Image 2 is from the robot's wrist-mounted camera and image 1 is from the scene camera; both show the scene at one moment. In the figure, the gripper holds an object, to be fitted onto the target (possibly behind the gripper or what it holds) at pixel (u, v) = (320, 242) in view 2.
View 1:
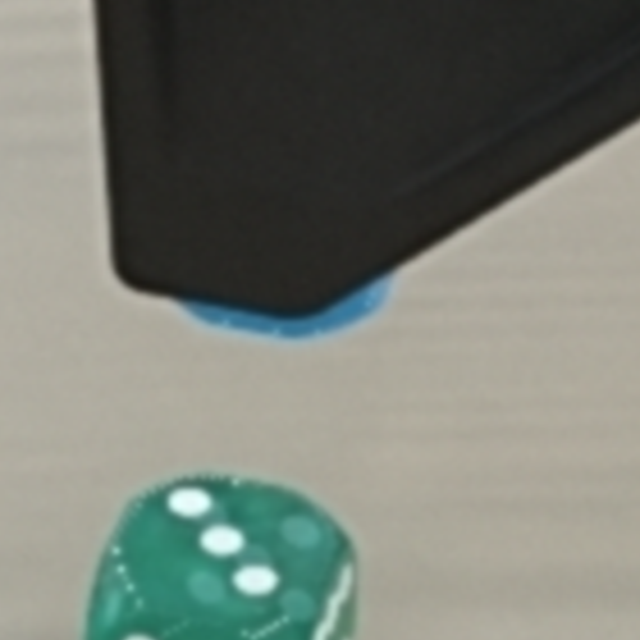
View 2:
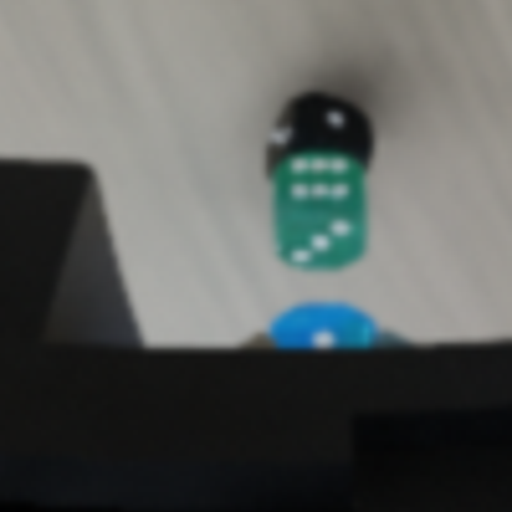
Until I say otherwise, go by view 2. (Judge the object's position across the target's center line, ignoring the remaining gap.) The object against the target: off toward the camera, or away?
toward the camera
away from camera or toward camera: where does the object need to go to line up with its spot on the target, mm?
away from camera, 3 mm
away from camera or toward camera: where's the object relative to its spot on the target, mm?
toward camera, 3 mm
